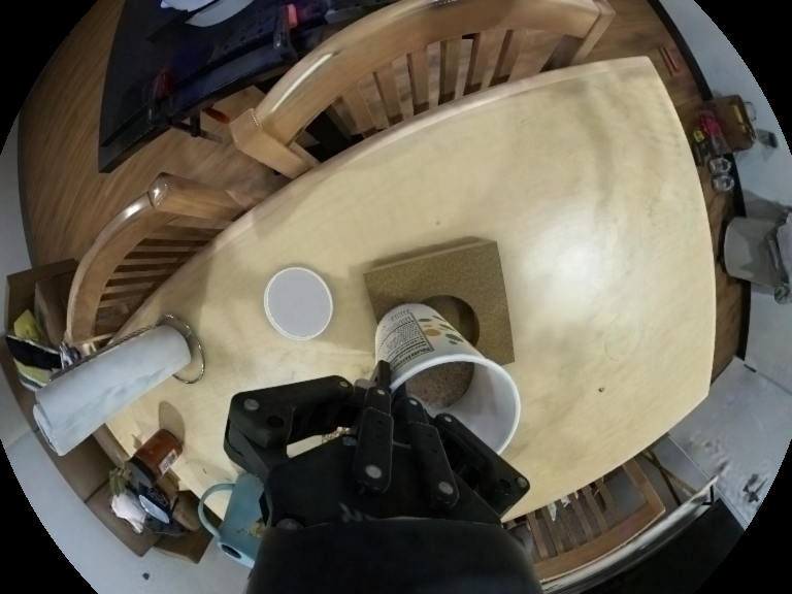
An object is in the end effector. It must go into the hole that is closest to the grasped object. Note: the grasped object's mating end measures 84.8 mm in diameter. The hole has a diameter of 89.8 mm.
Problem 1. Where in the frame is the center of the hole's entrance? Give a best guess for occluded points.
(442, 333)
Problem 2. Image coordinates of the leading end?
(412, 340)
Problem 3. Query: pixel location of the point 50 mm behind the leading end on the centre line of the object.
(418, 355)
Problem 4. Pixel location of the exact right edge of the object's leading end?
(448, 332)
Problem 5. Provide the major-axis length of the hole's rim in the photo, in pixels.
77 px
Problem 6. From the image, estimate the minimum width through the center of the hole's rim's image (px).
72 px
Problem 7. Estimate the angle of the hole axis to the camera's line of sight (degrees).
22.5 degrees
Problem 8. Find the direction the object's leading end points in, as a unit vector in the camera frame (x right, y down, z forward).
[-0.07, -0.15, 0.99]
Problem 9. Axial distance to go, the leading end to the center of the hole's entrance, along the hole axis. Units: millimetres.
Can't tell exactly at this size: probably 0 to 31 mm. A closer look would help.
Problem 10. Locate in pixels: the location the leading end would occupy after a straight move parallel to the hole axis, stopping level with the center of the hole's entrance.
(412, 337)
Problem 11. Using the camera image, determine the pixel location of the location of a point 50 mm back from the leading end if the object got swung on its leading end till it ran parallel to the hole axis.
(412, 360)
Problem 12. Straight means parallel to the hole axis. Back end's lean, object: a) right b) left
a
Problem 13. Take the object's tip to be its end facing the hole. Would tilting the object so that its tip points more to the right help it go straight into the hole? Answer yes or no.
yes
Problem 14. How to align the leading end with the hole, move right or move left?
Right
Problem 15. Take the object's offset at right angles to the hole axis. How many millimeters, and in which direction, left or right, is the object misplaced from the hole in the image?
34.5 mm, left
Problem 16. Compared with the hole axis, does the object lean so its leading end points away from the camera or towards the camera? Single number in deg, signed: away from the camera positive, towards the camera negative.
+4.6
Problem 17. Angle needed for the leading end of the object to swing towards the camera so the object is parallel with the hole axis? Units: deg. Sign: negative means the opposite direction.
+4.6
